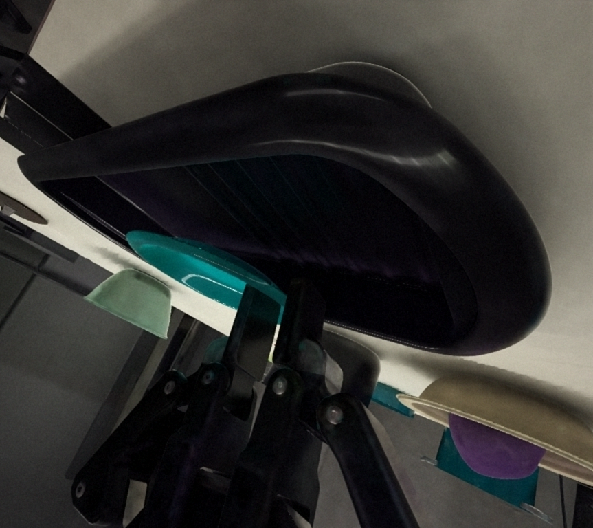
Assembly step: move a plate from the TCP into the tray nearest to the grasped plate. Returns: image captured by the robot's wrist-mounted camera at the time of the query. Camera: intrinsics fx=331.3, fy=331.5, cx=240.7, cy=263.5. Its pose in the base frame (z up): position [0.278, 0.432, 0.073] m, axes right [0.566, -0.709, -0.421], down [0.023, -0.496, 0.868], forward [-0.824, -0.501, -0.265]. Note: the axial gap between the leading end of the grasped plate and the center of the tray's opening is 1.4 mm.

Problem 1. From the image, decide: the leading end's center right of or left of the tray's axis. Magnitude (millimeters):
right, 10.7 mm
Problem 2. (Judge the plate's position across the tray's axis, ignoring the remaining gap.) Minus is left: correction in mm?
-10.7 mm
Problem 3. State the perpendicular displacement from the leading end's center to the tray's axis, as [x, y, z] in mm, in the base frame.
[-4.2, 9.9, 0.0]
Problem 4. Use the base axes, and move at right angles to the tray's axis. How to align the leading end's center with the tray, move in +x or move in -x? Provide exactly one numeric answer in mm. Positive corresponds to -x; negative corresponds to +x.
4.2
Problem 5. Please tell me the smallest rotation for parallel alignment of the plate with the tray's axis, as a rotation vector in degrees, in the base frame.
[0, 0, 0]
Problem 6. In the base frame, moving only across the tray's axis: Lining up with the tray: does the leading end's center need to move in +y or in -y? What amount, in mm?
+y, 9.9 mm
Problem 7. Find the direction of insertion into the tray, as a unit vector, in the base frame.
[0.00, 0.00, -1.00]
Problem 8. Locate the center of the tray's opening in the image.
(208, 255)
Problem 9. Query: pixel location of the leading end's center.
(225, 267)
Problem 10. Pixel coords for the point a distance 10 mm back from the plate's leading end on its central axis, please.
(217, 284)
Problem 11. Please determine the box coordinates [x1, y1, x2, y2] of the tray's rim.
[24, 138, 486, 366]
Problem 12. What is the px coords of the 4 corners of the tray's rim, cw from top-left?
(24, 182), (445, 138), (486, 366), (168, 275)
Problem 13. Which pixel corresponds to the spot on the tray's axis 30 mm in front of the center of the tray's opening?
(181, 308)
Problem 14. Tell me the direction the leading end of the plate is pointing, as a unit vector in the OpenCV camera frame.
[0.42, -0.87, 0.27]
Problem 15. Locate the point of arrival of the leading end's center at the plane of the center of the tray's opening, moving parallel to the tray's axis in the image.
(226, 265)
